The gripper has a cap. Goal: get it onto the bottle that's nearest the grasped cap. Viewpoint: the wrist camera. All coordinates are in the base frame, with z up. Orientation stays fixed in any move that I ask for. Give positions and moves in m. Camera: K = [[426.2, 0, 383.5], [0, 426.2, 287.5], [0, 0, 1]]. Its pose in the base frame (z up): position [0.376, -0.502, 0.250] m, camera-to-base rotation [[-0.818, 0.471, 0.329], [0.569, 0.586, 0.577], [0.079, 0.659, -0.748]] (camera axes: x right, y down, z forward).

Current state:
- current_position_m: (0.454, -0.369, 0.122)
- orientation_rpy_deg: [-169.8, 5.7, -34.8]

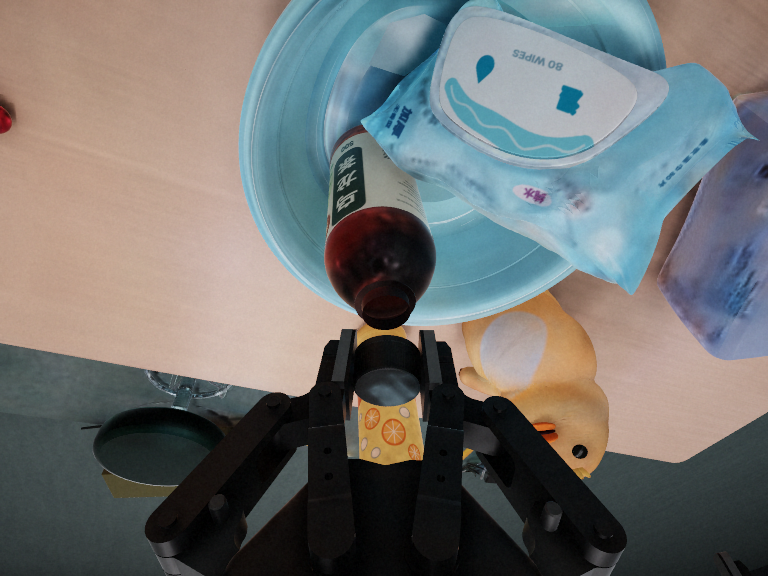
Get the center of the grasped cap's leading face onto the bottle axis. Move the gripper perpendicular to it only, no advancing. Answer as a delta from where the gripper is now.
(-0.002, 0.000, 0.000)
